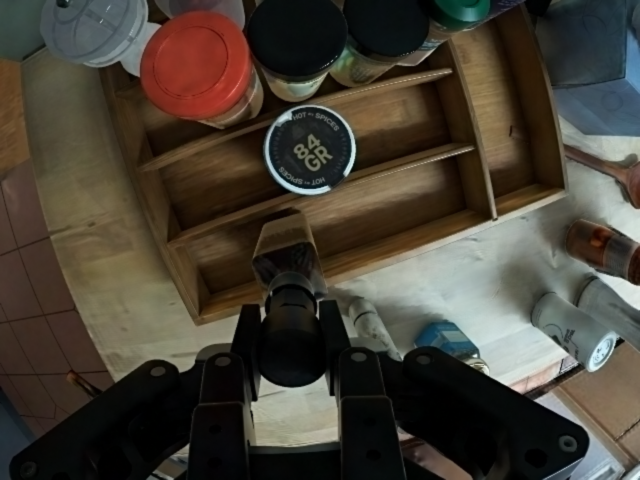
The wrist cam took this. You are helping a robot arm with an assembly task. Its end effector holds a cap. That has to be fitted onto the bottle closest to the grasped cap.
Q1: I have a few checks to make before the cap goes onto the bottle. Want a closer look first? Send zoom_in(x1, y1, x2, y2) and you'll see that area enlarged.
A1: zoom_in(240, 270, 360, 390)
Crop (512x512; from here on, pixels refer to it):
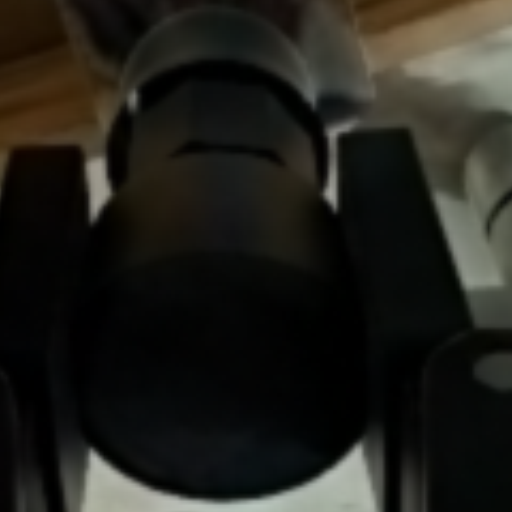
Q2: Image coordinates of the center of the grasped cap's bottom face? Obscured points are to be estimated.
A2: (218, 267)
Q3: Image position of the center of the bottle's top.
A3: (219, 231)
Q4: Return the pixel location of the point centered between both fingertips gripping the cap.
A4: (215, 227)
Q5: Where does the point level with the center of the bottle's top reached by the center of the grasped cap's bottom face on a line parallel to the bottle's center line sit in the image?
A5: (217, 218)
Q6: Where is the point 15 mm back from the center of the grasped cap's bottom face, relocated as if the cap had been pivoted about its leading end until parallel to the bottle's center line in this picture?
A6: (221, 356)
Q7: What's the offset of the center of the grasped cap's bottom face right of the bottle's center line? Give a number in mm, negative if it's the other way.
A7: 0
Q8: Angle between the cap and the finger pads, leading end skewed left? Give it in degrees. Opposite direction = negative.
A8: 0
